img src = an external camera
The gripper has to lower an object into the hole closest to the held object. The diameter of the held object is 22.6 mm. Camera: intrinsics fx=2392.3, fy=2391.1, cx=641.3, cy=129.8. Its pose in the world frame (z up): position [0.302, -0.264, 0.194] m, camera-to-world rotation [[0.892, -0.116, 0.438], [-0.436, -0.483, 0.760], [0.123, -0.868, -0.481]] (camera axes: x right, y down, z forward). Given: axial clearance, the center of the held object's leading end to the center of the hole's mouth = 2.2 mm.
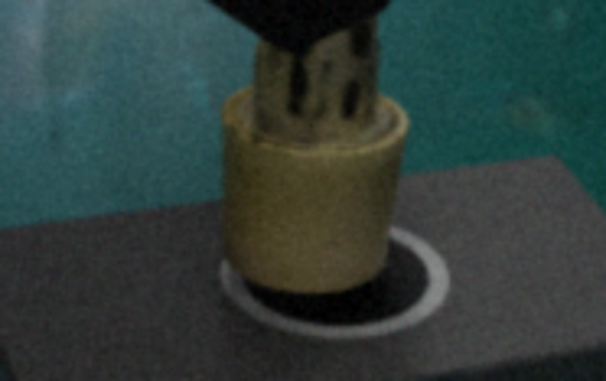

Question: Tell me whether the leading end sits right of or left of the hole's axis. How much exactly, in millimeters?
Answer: Left, 4.0 mm

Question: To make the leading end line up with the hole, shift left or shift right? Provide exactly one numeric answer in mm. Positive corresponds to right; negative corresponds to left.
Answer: 4.0

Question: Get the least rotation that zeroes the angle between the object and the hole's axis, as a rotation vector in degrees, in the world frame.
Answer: [5, -2, 0]

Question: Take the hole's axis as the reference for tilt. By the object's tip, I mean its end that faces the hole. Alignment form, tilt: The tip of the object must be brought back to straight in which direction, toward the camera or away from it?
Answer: The tip must be brought back 5° away from the camera.

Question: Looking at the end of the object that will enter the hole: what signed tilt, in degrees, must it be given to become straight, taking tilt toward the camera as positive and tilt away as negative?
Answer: -5°

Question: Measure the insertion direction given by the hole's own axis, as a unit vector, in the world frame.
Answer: [0.00, 0.00, -1.00]

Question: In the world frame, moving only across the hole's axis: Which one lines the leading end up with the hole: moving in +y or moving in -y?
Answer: -y

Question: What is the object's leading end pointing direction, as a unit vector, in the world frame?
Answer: [-0.04, -0.08, -1.00]
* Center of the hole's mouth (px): (335, 274)
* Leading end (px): (304, 256)
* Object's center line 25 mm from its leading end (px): (318, 72)
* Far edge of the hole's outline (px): (338, 225)
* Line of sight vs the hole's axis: 57 deg
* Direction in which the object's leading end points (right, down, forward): [-0.12, 0.91, 0.40]
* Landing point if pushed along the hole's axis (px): (303, 271)
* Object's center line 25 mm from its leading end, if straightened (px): (316, 80)
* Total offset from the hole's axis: 4.0 mm
